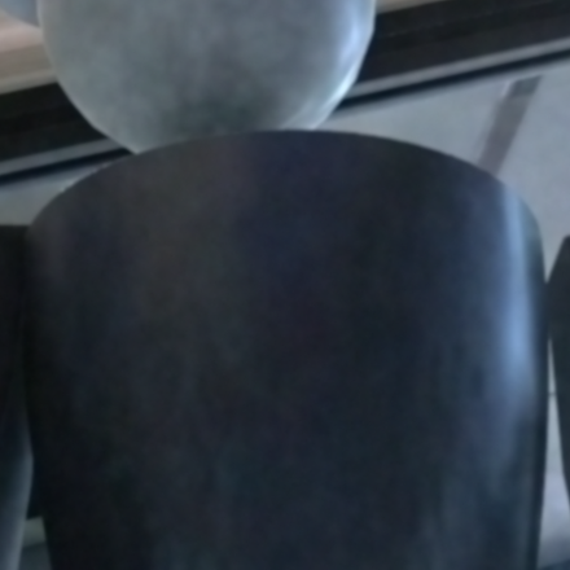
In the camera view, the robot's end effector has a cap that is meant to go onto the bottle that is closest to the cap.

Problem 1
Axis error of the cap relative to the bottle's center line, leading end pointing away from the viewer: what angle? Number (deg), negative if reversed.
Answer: 8
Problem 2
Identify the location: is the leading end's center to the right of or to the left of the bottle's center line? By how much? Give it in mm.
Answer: Left, 0.3 mm
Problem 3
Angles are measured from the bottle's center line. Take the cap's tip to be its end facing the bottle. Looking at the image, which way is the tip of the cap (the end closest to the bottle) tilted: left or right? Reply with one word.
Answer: right
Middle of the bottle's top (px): (248, 144)
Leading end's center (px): (279, 267)
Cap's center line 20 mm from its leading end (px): (289, 513)
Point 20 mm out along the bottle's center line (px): (308, 359)
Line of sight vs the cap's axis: 64°
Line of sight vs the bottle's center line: 65°
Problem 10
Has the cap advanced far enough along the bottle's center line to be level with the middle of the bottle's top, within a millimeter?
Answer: No
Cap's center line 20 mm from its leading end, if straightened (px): (347, 512)
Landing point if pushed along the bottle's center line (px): (246, 147)
